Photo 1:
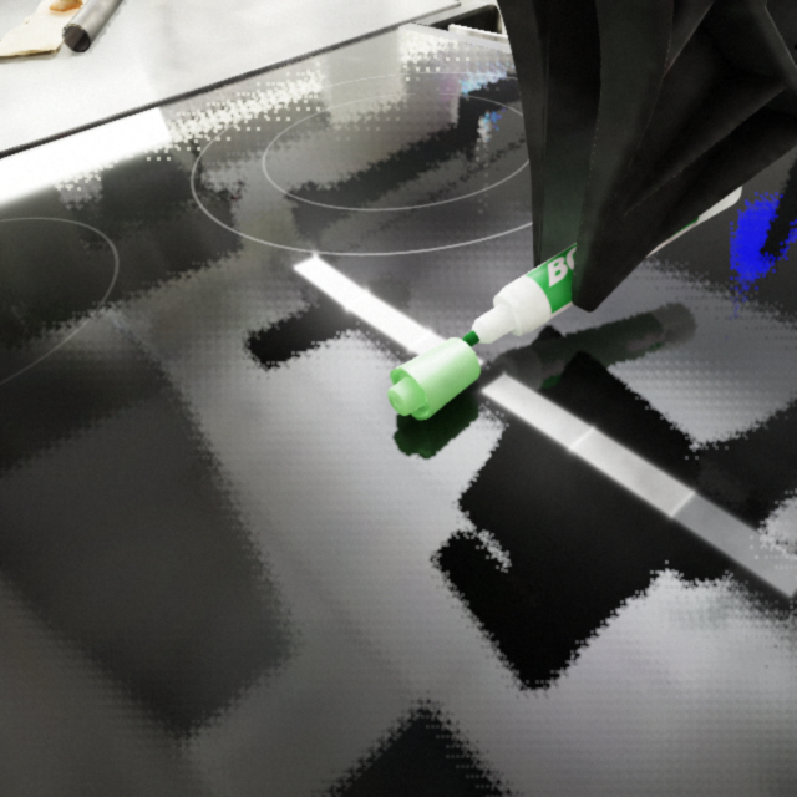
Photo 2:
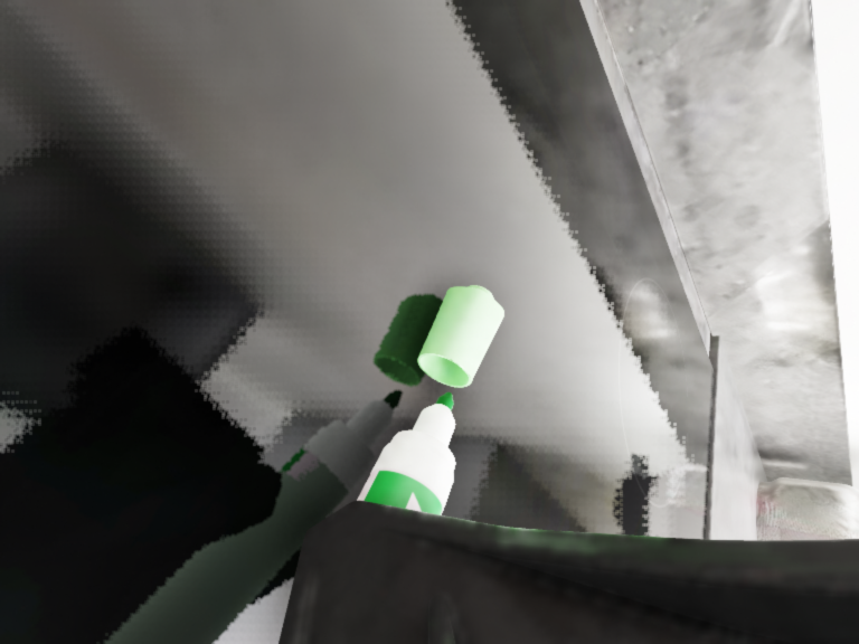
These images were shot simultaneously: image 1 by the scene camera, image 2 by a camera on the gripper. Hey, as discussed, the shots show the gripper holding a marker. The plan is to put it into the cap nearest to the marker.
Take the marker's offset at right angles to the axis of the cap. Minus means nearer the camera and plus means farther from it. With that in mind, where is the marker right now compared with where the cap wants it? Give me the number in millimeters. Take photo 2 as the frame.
+3.3 mm
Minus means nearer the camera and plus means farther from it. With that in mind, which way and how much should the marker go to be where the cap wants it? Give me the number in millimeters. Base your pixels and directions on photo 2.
-3.3 mm
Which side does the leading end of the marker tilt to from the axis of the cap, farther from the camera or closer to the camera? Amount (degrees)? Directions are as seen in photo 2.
16° farther
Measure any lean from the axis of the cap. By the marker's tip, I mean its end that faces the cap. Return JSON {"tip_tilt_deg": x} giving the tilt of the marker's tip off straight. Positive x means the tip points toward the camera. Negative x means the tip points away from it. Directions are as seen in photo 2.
{"tip_tilt_deg": -16}
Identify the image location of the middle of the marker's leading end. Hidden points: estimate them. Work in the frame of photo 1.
[460, 345]
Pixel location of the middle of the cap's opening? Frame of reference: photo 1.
[463, 359]
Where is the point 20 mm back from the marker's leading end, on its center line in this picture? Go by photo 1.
[509, 314]
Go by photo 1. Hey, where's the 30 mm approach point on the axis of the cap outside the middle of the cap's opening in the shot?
[526, 317]
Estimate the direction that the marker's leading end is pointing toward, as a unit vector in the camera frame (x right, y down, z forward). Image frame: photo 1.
[-0.83, 0.53, -0.15]
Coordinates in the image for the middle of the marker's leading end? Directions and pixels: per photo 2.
[449, 393]
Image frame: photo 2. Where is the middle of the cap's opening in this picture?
[443, 371]
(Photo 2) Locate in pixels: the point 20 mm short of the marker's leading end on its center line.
[422, 455]
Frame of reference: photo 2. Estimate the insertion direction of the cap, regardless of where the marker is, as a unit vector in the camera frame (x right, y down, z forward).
[0.40, -0.76, 0.52]
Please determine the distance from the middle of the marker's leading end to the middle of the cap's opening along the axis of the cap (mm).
3.9
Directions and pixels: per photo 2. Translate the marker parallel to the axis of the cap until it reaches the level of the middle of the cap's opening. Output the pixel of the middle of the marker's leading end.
[454, 381]
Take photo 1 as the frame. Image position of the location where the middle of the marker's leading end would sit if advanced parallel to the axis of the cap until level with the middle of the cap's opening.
[452, 351]
